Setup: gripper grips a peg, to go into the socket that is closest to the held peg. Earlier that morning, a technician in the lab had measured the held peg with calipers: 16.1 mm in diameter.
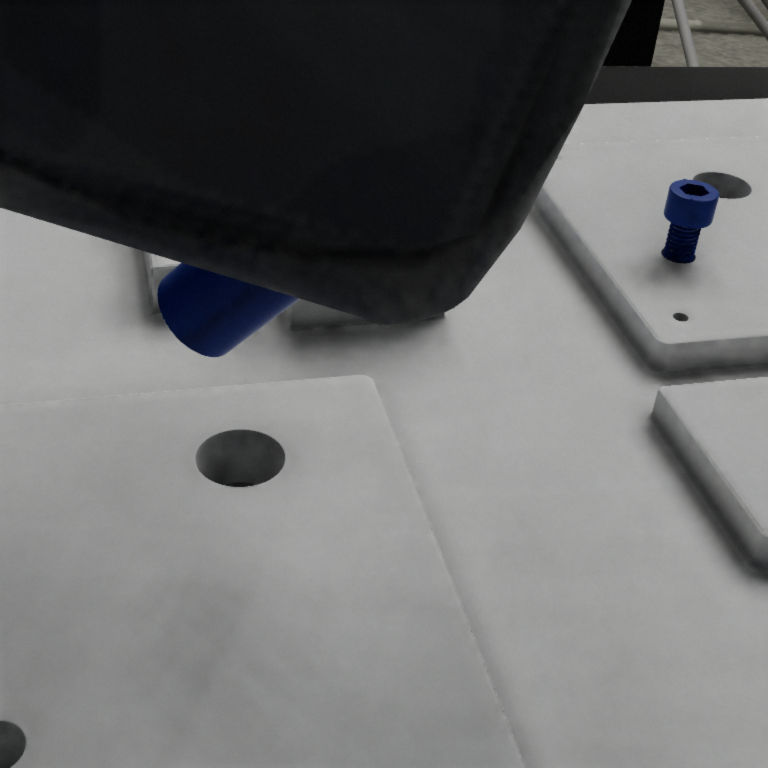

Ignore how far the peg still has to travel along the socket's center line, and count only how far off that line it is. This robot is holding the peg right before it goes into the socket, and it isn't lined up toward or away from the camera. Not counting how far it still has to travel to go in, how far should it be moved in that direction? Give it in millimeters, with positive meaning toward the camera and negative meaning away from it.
-7.7 mm
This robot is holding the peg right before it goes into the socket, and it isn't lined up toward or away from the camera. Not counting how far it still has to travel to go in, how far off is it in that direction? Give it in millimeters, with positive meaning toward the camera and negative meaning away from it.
+7.7 mm
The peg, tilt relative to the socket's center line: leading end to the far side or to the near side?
Far side
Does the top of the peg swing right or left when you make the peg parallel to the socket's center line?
Left
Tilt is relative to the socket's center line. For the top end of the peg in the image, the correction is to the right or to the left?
left
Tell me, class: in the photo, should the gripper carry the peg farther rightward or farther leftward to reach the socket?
It should carry it farther rightward.
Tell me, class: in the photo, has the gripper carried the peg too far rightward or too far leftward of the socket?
It has carried it too far leftward.
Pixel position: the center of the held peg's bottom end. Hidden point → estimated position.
[195, 315]
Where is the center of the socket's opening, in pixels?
[240, 457]
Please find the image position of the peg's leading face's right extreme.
[232, 335]
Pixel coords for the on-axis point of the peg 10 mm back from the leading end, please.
[234, 285]
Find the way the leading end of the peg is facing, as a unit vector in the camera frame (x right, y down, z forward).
[-0.72, 0.47, 0.52]
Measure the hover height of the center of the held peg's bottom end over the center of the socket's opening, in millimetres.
37.0
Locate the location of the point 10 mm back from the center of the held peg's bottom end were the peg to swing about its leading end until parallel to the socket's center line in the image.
[193, 263]
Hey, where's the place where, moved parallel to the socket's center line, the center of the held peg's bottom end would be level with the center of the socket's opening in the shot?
[200, 485]
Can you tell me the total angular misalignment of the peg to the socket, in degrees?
43
